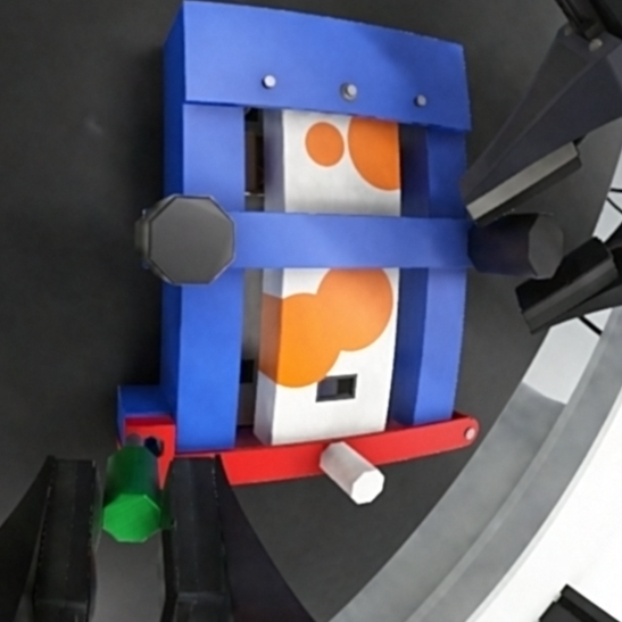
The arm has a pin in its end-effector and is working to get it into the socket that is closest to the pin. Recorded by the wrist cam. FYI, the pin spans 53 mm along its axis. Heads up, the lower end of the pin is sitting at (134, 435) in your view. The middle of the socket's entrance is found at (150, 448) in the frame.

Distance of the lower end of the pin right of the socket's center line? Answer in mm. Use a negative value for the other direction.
-4.1

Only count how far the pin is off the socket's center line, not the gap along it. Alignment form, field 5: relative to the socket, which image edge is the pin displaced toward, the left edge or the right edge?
Left edge

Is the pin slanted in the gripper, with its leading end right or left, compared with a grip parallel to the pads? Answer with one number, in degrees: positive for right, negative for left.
0

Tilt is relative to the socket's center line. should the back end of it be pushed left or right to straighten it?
right

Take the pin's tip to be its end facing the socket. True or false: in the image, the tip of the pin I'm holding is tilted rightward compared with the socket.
True

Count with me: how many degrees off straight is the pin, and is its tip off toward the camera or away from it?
2 degrees, away from the camera.

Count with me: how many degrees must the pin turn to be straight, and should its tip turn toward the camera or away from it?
2 degrees, toward the camera.

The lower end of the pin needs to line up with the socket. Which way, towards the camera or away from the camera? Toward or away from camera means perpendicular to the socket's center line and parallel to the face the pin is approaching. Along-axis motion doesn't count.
Away
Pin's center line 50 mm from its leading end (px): (131, 512)

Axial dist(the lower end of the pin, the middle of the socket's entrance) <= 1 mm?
Yes
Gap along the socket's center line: 0.6 mm
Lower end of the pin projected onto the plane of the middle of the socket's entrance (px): (134, 434)
